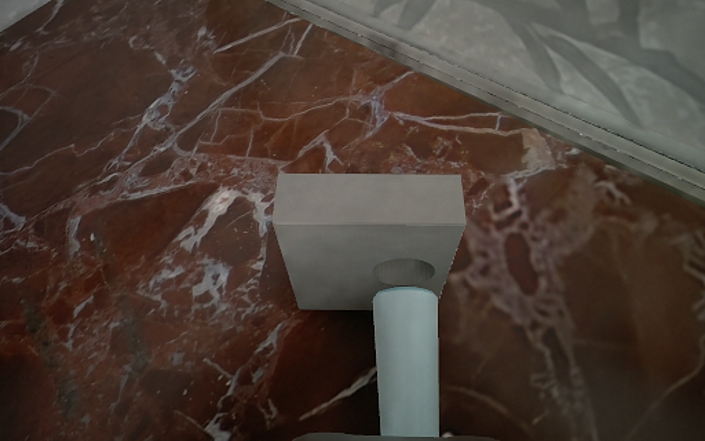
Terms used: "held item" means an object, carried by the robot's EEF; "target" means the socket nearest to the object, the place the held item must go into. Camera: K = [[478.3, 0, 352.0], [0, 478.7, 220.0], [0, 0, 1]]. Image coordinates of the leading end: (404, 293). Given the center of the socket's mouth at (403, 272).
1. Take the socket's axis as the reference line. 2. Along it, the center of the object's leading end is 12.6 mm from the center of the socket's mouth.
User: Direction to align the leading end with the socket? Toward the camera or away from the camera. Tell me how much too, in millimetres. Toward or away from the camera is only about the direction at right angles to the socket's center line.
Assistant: Away, 6 mm
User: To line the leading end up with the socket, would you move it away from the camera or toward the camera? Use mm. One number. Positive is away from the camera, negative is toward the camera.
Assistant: 6
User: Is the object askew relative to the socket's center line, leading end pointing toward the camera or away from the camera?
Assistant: Toward
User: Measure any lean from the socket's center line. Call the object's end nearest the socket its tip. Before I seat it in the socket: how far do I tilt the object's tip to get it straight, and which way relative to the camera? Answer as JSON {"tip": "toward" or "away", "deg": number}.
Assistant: {"tip": "away", "deg": 6}
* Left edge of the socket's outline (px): (372, 273)
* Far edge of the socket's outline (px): (404, 285)
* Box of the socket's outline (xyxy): [372, 258, 435, 285]
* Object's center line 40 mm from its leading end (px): (408, 390)
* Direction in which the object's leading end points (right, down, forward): [0.01, -0.90, 0.44]
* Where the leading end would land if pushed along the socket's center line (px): (403, 266)
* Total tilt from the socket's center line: 6°
